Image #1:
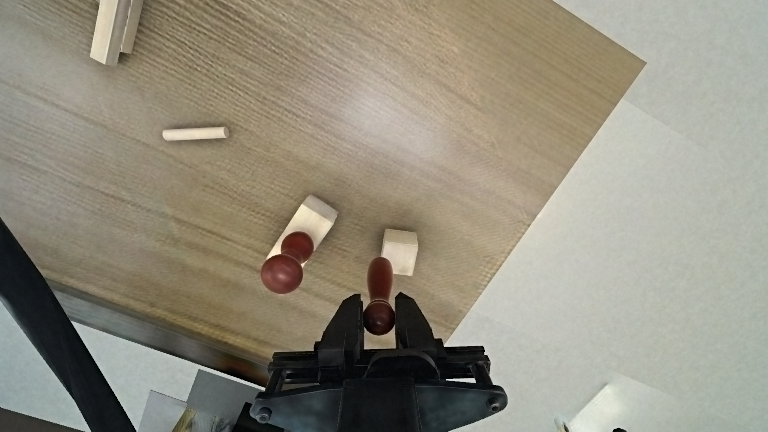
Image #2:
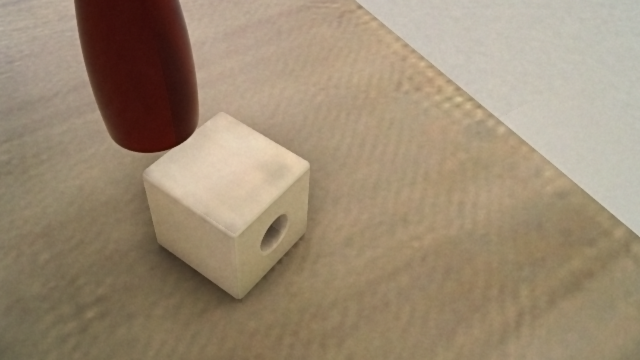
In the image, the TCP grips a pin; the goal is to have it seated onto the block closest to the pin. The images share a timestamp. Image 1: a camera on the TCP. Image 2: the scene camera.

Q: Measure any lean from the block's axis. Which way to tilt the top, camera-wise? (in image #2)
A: Toward the camera.
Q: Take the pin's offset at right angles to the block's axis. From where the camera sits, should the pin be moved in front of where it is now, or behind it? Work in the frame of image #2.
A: behind
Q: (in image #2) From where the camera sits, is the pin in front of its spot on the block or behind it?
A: in front
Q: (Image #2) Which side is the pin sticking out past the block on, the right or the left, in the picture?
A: left
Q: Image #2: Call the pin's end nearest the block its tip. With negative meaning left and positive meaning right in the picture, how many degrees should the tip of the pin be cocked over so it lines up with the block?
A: -3°
